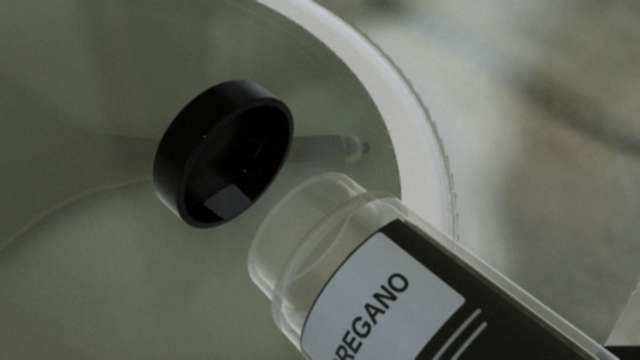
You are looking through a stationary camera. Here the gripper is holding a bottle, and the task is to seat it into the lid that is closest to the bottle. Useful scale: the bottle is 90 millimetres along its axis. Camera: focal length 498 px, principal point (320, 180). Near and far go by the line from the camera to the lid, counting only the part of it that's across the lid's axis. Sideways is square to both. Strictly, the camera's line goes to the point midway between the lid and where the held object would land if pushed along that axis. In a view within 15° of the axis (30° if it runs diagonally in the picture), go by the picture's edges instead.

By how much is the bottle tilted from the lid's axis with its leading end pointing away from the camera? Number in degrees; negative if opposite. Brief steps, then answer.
Leading end at (305, 231)
30 mm back along its center line: (386, 304)
If it were straight, that would be at (394, 303)
The difference has a component of 3.2 px nearer to the camera
At about 0.63 px/mm, that's 3.2 / 0.63 = 5.1 mm
Its rear end leans asin(5.1 / 30) = 10° that way, so its leading end points further from the camera
Answer: +10
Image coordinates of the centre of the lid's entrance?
(241, 166)
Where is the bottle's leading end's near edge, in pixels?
(273, 207)
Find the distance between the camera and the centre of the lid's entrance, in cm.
14.7 cm
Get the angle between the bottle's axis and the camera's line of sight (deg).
60
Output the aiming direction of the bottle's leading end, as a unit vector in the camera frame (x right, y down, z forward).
[-0.66, -0.52, 0.54]
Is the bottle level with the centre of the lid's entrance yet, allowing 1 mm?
No
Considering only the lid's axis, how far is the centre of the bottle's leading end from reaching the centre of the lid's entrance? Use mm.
28.0 mm
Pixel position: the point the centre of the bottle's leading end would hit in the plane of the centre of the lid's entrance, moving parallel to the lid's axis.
(235, 175)
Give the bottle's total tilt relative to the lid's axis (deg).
10
